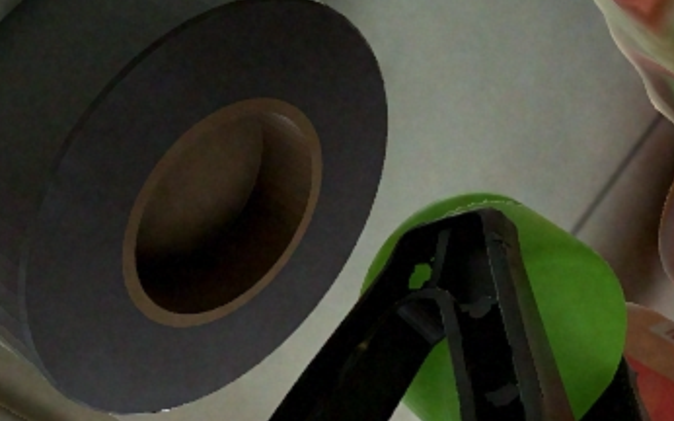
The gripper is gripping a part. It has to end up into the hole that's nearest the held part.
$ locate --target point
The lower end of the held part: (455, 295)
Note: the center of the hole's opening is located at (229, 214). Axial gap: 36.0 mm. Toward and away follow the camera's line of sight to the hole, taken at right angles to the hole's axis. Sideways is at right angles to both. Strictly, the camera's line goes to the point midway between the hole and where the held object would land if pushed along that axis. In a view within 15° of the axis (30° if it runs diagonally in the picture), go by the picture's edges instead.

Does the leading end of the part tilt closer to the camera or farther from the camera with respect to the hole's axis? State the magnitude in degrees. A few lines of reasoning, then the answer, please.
If it were straight, the part would be seen about 61° from end-on
It's seen about 41° from end-on
Its back end leans 61 - 41 = 20° closer to the camera, so its leading end points farther from the camera
Final answer: farther, 20 deg
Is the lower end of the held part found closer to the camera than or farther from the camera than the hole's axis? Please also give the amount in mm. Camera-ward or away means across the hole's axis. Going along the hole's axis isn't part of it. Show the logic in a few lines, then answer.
Leading end at (455, 295), hole at (229, 214)
Gap along the axis ≈ 36.0 mm
Pushed straight in, it lands at (272, 179)
Its miss has a component of 16.3 px farther from the camera
Scale that way ≈ 4.37 px/mm
Offset = 16.3 / 4.37 = 3.7 mm
Final answer: farther, 3.7 mm
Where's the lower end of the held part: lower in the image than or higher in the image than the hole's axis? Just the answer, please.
higher
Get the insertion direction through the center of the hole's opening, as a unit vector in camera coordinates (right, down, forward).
[-0.75, -0.41, 0.51]
